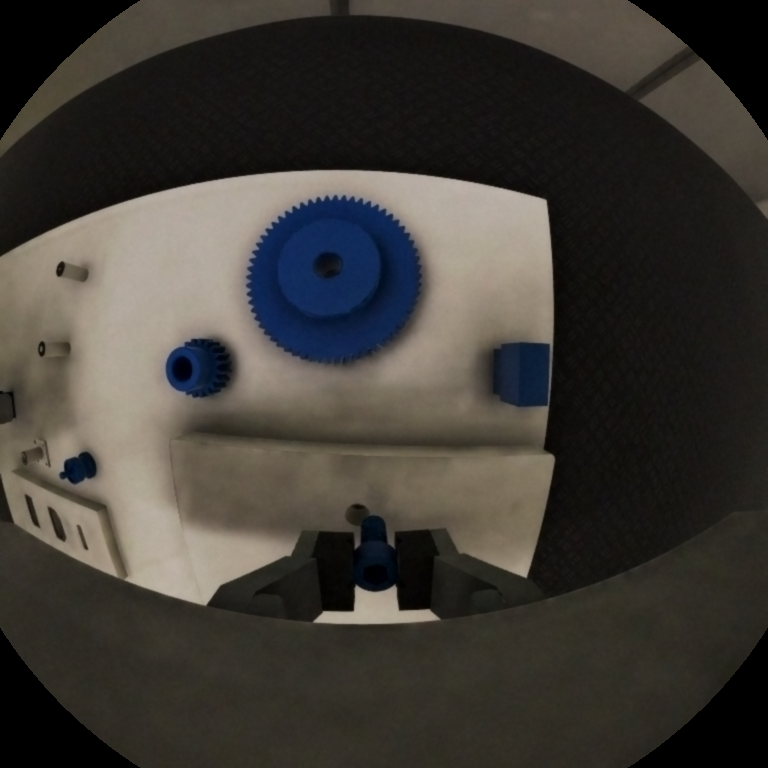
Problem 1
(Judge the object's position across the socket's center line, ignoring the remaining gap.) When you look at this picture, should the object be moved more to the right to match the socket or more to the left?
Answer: left
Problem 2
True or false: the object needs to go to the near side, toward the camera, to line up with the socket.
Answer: False
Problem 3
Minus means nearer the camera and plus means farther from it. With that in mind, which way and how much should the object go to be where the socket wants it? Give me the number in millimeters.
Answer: +1 mm
